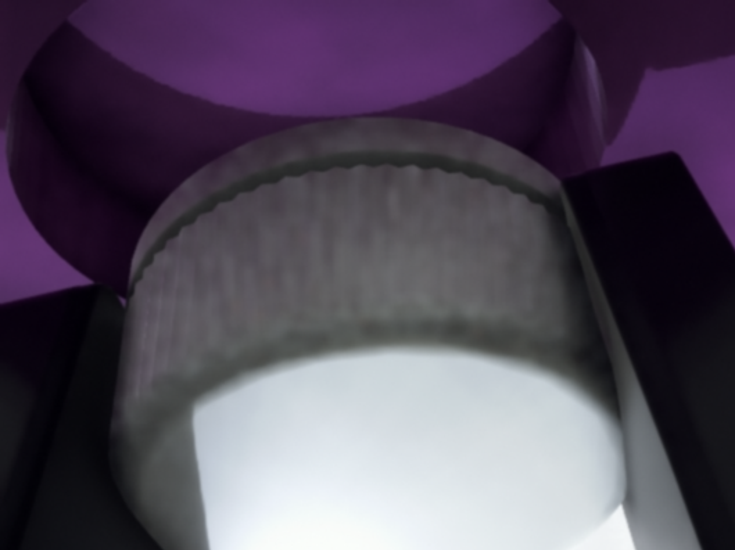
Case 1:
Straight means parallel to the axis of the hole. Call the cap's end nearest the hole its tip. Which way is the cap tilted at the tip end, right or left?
Right
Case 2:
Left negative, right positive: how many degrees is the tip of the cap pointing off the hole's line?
3°
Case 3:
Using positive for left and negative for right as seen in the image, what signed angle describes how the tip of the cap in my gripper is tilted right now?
-3°
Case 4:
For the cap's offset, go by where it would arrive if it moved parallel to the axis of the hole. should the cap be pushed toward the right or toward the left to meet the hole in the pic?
toward the left
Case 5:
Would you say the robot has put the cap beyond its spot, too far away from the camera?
Yes
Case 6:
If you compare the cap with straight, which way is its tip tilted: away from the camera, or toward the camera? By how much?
Away from the camera, 10 degrees
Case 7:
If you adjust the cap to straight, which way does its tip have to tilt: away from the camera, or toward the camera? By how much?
Toward the camera, 10 degrees
